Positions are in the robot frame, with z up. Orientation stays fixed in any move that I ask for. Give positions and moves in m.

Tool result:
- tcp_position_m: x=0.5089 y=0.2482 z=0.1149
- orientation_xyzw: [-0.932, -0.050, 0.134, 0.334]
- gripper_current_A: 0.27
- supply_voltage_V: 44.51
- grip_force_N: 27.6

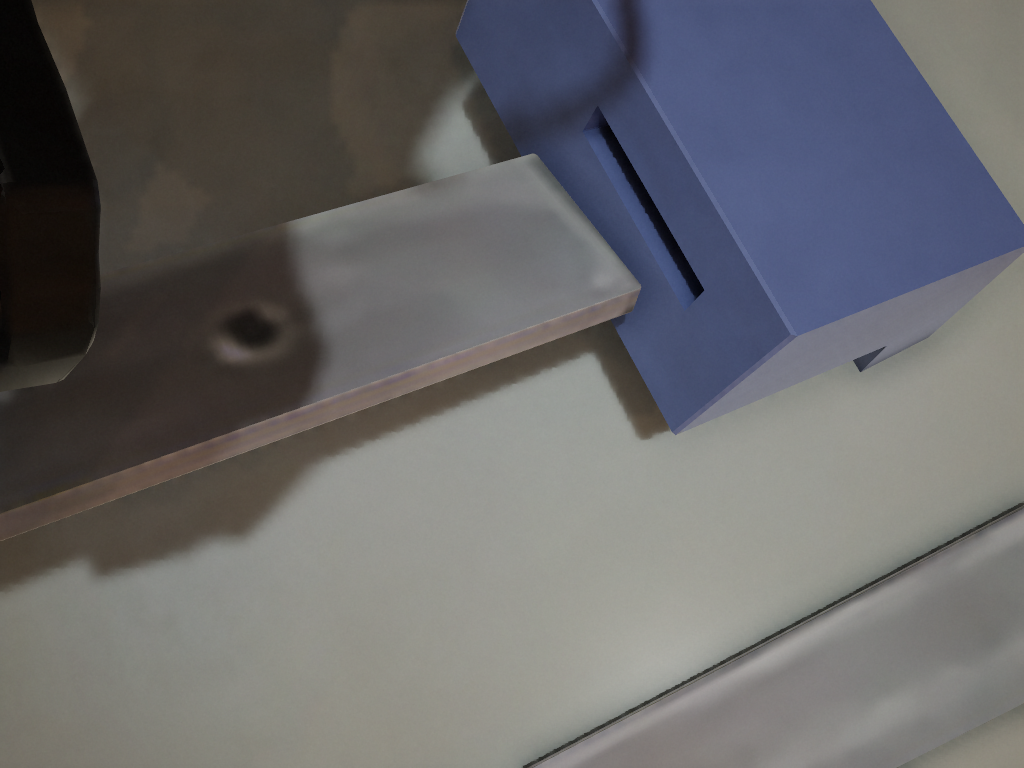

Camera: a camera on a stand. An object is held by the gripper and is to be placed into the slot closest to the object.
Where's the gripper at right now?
x=0.5089 y=0.2482 z=0.1149

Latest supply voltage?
44.51 V

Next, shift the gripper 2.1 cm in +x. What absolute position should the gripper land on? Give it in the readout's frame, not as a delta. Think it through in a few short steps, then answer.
Now at x=0.5089 y=0.2482 z=0.1149
Move by x=0.0210 y=0.0000 z=0.0000
x: 0.5089 + 0.0210 = 0.5299
y: 0.2482 + 0.0000 = 0.2482
z: 0.1149 + 0.0000 = 0.1149
=> x=0.5299 y=0.2482 z=0.1149
